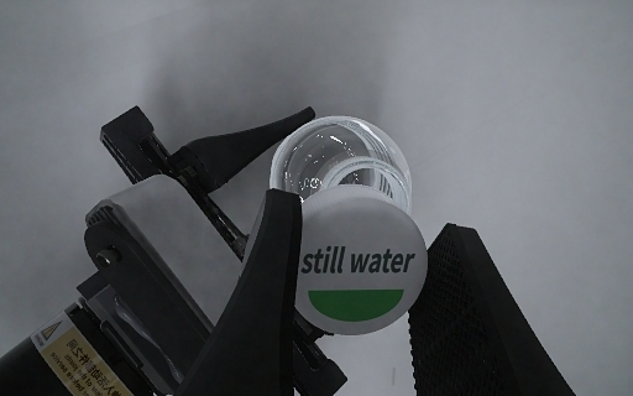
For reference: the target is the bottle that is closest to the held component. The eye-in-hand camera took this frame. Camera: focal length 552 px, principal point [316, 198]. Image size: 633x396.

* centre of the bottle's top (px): [368, 205]
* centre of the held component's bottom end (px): [346, 250]
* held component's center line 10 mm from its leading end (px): [356, 266]
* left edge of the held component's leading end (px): [278, 253]
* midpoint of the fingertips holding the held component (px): [358, 240]
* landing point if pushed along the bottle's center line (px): [332, 227]
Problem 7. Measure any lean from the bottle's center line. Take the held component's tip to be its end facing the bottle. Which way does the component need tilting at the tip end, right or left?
Right
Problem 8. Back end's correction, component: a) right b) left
b
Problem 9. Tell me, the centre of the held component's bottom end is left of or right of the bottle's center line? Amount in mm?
11 mm left
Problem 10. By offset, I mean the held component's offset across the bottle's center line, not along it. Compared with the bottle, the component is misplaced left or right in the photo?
Left
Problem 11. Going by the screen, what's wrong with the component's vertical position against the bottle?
It's low
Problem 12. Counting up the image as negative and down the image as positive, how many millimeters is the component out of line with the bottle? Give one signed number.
+6 mm
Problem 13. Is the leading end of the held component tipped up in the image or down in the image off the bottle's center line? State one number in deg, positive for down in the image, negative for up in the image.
-9
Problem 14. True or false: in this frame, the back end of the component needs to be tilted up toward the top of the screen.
True
